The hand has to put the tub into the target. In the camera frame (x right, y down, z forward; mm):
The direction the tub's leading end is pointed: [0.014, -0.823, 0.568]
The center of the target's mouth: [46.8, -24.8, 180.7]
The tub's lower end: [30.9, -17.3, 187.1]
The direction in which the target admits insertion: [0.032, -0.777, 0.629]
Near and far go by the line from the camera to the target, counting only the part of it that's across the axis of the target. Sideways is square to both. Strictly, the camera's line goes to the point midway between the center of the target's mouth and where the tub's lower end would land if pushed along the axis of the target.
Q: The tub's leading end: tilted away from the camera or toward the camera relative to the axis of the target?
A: toward
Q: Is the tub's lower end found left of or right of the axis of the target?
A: left
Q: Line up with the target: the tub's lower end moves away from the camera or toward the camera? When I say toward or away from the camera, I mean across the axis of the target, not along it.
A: toward
